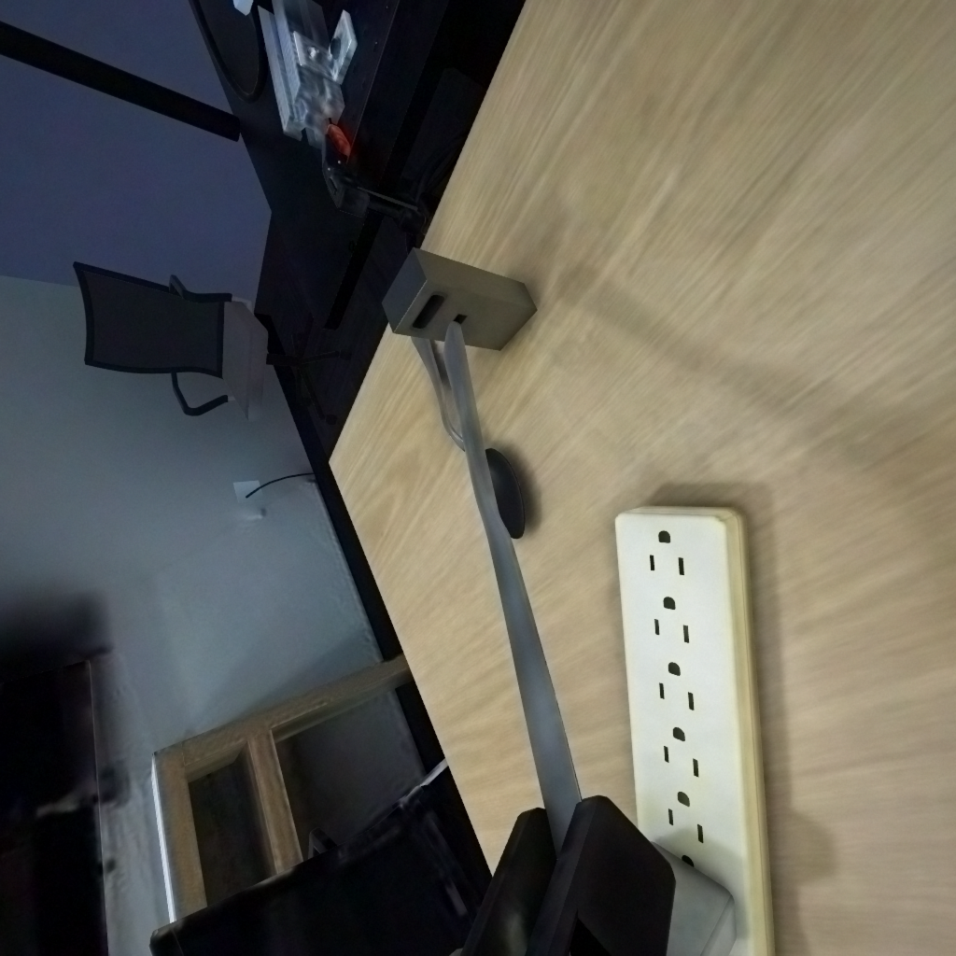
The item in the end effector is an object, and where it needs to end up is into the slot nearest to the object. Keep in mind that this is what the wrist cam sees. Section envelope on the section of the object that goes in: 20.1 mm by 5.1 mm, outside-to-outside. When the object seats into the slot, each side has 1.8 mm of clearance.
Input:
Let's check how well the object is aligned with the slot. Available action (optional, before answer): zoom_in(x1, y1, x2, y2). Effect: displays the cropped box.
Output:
zoom_in(350, 220, 620, 490)
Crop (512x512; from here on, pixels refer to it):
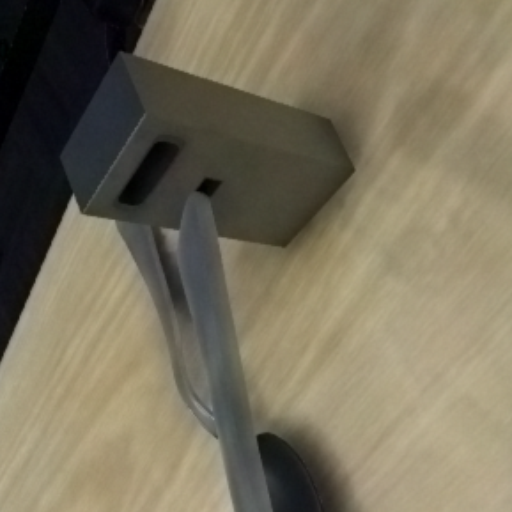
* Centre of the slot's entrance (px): (148, 174)
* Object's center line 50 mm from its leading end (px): (215, 334)
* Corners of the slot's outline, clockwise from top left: (156, 139), (183, 145), (140, 207), (115, 202)
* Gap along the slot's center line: 17 mm
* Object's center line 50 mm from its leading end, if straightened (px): (256, 369)
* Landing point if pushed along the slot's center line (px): (168, 162)

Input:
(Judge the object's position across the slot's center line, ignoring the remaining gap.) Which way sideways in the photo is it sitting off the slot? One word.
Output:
right

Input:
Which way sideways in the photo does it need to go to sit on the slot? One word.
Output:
left

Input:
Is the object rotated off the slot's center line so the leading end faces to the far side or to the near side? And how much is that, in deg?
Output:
Far side, 22°

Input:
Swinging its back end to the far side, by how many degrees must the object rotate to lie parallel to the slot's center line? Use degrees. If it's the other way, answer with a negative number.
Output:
22

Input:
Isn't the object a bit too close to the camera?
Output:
Yes

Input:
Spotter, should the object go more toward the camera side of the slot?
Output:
No

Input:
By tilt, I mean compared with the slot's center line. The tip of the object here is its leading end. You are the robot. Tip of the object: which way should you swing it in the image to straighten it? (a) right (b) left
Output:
b

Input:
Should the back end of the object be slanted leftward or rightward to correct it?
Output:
It should be slanted rightward.

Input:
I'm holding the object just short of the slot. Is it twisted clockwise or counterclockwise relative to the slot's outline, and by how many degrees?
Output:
Counterclockwise, 16 degrees.

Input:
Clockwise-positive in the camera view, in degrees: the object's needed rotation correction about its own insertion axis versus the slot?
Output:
16°
